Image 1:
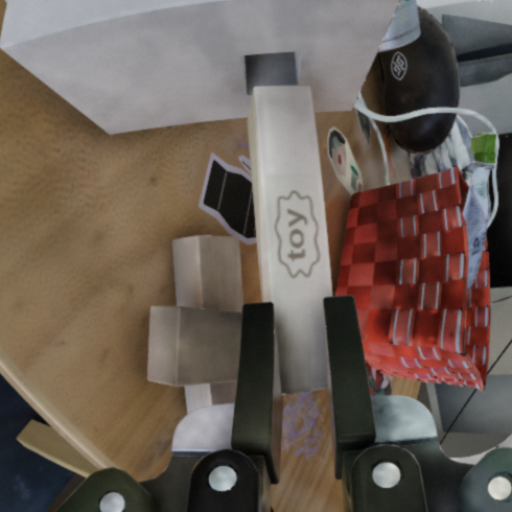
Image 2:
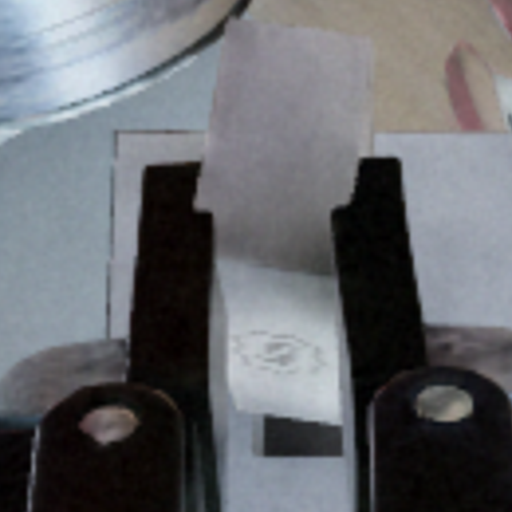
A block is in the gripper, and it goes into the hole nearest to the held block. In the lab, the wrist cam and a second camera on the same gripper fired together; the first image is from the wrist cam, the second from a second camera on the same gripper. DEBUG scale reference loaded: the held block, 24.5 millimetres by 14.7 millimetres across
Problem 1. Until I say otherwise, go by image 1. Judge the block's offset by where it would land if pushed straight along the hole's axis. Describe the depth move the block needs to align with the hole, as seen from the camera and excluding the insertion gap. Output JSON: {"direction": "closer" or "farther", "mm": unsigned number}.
{"direction": "closer", "mm": 3.1}
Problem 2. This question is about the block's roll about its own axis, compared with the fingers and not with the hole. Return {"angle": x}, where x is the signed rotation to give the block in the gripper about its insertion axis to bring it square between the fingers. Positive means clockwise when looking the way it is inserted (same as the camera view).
{"angle": -11}
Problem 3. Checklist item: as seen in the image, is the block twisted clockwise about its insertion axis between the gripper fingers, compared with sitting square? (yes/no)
Yes
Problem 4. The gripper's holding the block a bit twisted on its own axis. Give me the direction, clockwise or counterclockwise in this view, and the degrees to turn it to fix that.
Counterclockwise, 11°
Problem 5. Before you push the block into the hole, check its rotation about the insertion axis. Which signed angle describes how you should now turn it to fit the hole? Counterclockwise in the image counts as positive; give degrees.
+8°
